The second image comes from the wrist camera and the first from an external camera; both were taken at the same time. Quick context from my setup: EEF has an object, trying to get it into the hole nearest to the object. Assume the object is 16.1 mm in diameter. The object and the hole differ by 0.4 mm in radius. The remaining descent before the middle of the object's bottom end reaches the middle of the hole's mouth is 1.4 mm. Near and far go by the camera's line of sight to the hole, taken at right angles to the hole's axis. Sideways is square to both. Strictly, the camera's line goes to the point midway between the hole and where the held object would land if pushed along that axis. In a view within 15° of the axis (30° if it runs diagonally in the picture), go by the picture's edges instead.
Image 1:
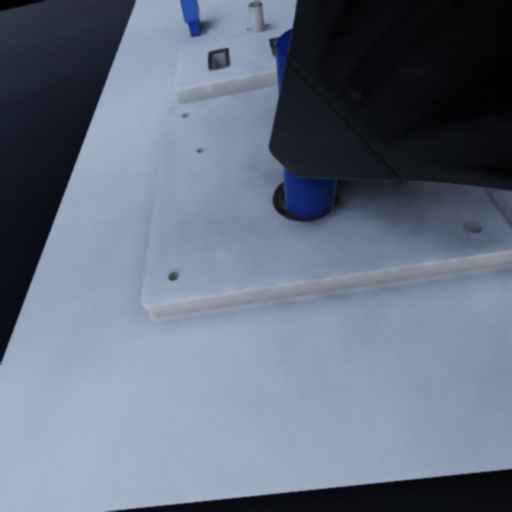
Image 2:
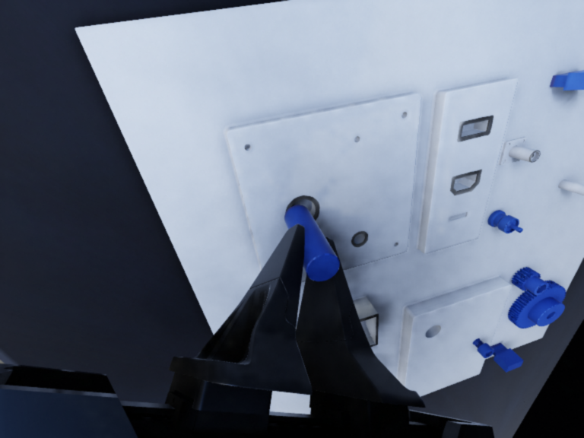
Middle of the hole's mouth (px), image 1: (304, 197)
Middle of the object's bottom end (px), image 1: (309, 202)
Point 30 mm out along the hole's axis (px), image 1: (300, 117)
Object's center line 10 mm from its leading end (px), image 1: (310, 180)
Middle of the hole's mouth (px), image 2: (302, 212)
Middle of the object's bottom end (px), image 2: (297, 216)
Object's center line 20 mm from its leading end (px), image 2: (305, 233)
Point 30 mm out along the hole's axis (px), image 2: (318, 237)
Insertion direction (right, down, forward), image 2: [-0.24, -0.45, 0.86]
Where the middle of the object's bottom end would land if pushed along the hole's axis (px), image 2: (296, 215)
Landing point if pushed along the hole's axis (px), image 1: (309, 205)
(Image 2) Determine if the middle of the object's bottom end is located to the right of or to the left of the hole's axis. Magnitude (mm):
Left, 4.3 mm
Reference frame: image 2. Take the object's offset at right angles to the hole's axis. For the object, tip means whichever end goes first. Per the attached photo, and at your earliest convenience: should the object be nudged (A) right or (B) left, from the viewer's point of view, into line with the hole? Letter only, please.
A
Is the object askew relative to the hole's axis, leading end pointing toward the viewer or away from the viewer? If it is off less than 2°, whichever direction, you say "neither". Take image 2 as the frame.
neither
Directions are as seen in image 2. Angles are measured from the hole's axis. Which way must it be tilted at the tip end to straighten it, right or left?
left
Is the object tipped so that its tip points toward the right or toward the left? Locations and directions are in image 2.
Its tip points toward the right.
